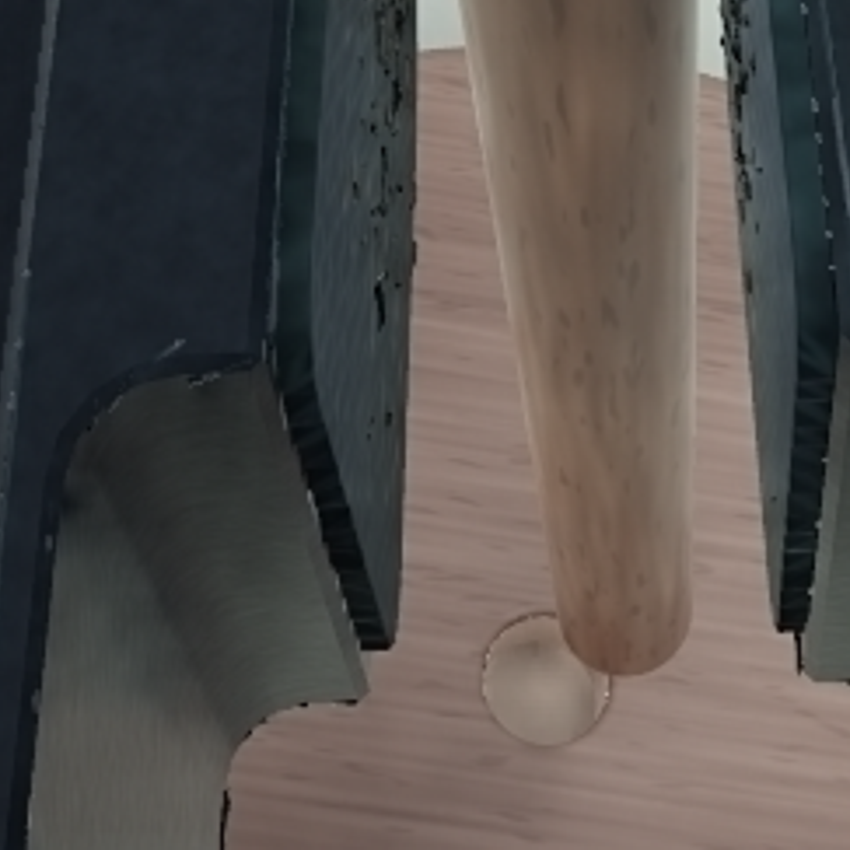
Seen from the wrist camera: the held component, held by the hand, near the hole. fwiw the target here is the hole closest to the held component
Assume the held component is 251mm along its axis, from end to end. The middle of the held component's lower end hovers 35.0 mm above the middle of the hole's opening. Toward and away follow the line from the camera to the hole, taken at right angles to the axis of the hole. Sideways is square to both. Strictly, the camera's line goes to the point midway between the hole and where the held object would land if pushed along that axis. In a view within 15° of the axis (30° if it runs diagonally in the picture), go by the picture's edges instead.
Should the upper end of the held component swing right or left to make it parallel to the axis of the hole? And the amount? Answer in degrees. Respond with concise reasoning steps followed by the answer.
Leading end at (624, 609)
50 mm back along its center line: (611, 423)
If it were straight, that would be at (723, 405)
The difference has a component of 94.5 px left
At about 14.08 px/mm, that's 94.5 / 14.08 = 6.7 mm
Its upper end leans asin(6.7 / 50) = 8° that way, so its leading end points right
Answer: right, 8°
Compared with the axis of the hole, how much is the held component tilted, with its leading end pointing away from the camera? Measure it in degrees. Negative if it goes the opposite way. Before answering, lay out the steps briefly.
Leading end at (624, 609)
50 mm back along its center line: (611, 423)
If it were straight, that would be at (723, 405)
The difference has a component of 61.0 px toward the camera
At about 13.14 px/mm, that's 61.0 / 13.14 = 4.6 mm
Its upper end leans asin(4.6 / 50) = 5° that way, so its leading end points away from the camera
Answer: +5
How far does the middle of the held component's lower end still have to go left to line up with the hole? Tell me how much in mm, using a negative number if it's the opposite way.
+4.0
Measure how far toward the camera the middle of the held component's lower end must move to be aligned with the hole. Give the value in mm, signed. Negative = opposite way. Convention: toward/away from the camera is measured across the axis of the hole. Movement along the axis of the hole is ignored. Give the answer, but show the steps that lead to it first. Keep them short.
Leading end at (624, 609), hole at (547, 677)
Gap along the axis ≈ 35.0 mm
Pushed straight in, it lands at (575, 712)
Its miss has a component of 18.4 px toward the camera
Scale that way ≈ 10.05 px/mm
Offset = 18.4 / 10.05 = 1.8 mm
Answer: -1.8
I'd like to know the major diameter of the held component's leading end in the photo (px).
138 px
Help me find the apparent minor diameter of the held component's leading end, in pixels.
134 px
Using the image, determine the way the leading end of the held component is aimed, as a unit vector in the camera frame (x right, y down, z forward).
[0.03, 0.52, 0.85]
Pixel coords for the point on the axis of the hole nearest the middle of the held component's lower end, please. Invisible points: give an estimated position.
(592, 570)
